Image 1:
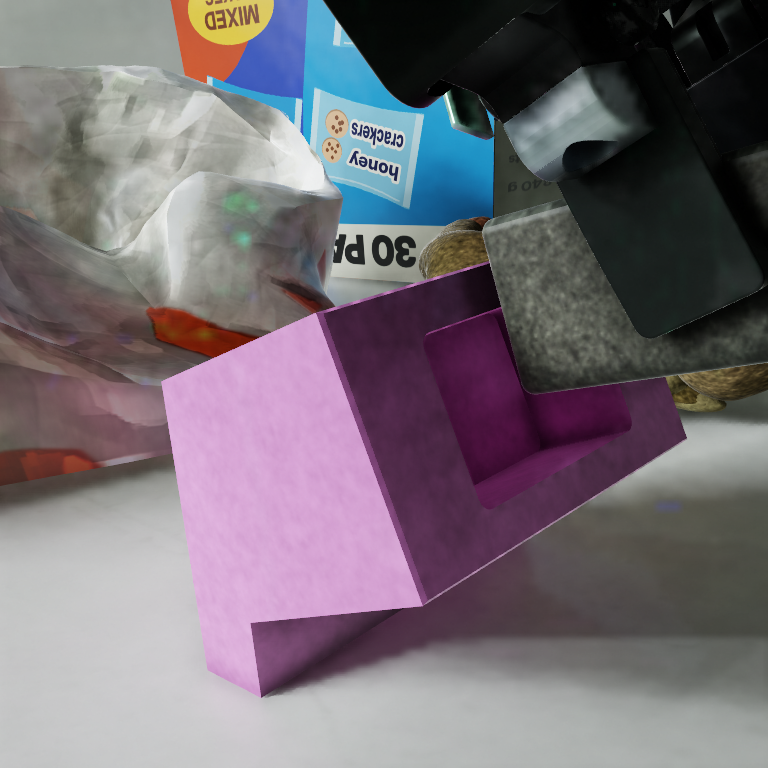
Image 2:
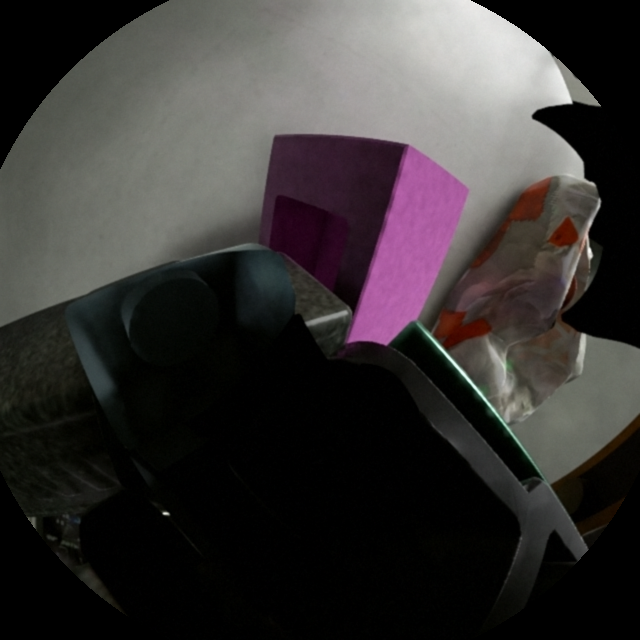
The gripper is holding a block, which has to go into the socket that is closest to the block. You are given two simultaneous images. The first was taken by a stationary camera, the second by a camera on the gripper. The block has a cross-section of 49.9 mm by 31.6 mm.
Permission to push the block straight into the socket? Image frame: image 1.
No. Swing the block's tail end 7° toward the top of the picture and 4° nearer to the camera, pivoting on its leading end. Move the block 16.4 mm toward the bottom of the picture and 11.7 mm nearer to the camera. Then guide it straight in.
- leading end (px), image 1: [568, 284]
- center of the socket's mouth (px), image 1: [536, 385]
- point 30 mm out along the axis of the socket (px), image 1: [674, 346]
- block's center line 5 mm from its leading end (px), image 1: [590, 279]
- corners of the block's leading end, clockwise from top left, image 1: [474, 224], [608, 188], [644, 333], [519, 397]
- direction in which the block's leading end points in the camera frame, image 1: [-0.73, 0.12, 0.67]
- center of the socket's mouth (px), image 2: [293, 284]
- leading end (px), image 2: [303, 350]
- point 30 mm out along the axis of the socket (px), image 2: [198, 306]
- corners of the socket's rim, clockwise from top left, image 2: [276, 193], [351, 220], [311, 373], [261, 320]
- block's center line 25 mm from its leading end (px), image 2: [220, 378]
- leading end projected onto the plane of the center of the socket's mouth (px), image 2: [318, 344]
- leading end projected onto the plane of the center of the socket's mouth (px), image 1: [545, 292]

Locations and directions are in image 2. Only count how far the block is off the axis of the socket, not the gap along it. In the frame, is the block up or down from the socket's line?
It's down from the line in the frame.

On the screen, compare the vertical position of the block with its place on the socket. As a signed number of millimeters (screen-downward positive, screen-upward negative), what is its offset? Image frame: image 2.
+19.9 mm
